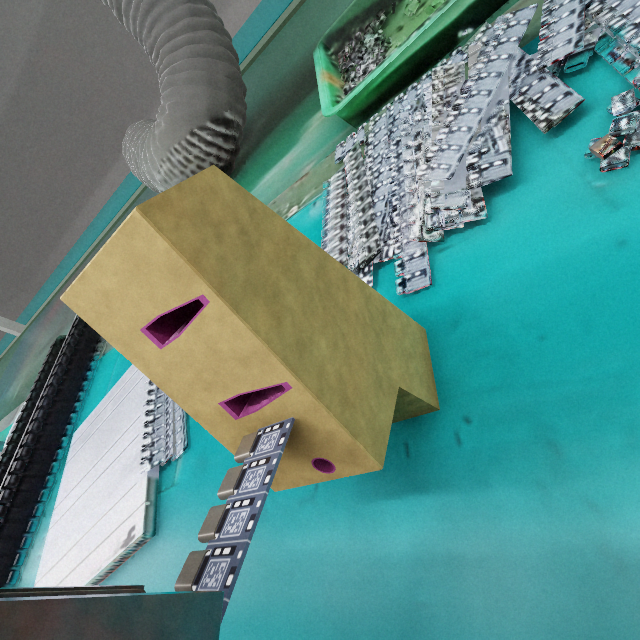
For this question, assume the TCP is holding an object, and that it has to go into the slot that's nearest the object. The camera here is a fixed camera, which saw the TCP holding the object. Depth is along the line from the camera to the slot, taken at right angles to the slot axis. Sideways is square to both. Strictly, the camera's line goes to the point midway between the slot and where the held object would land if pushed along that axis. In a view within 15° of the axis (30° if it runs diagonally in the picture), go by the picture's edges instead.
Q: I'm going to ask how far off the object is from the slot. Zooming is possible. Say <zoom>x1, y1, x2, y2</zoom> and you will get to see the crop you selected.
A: <zoom>170, 320, 490, 640</zoom>
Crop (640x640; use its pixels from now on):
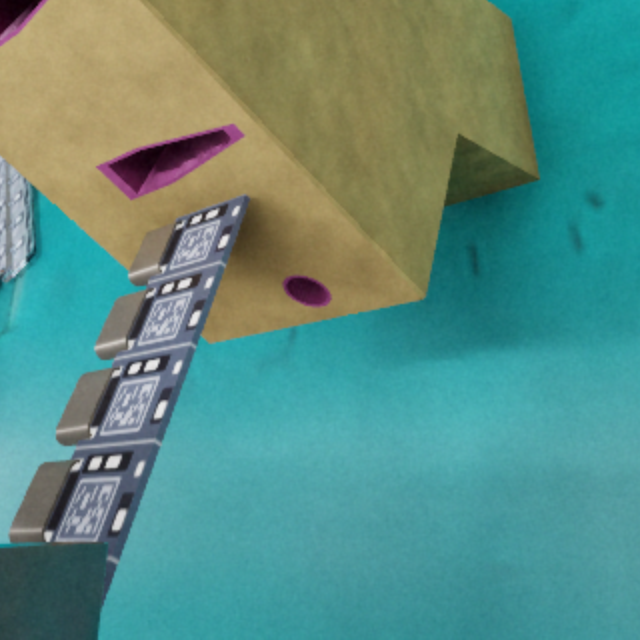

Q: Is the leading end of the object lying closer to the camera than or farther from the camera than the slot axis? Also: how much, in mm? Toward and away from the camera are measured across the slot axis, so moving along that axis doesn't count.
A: 7.1 mm farther

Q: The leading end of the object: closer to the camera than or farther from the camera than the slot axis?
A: Farther

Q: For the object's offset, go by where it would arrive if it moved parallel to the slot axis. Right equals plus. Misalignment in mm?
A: 7.3 mm

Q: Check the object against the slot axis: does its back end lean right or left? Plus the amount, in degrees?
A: 4 degrees right
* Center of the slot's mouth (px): (172, 158)
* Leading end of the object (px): (201, 211)
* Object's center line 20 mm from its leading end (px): (149, 342)
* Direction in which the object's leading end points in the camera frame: [0.24, -0.62, 0.75]
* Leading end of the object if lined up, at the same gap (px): (170, 161)
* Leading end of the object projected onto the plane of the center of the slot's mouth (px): (203, 208)
